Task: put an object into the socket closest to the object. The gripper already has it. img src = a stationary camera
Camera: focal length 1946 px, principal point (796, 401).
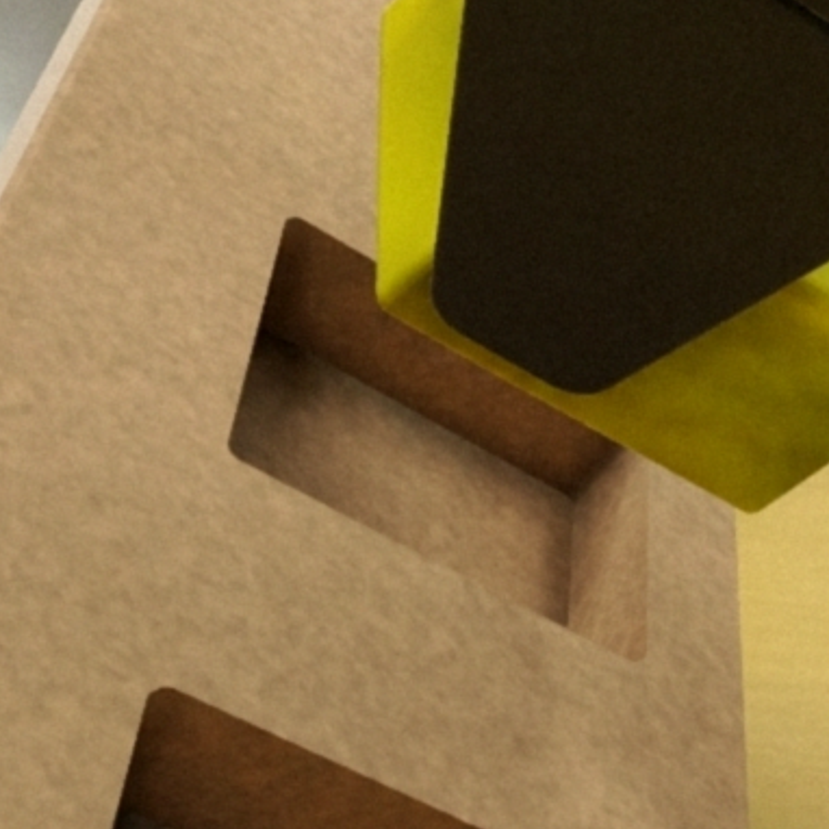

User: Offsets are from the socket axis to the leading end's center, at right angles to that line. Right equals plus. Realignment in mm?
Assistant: 2 mm
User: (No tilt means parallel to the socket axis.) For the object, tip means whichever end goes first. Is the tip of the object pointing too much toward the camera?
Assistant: No
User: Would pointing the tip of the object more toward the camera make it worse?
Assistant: No
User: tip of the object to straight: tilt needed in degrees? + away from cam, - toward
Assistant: -2.5°
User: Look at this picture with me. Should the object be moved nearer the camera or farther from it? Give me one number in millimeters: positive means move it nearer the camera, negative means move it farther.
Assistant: -5 mm
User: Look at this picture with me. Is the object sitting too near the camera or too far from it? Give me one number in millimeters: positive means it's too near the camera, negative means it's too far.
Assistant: +5 mm
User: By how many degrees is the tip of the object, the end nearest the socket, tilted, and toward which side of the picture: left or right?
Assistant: 8.8° to the left
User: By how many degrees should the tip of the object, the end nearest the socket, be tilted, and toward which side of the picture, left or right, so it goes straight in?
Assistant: 8.8° to the right
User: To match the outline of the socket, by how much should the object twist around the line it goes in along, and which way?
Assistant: Clockwise, 10.4°.
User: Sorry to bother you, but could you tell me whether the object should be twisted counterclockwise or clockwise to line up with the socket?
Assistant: Clockwise
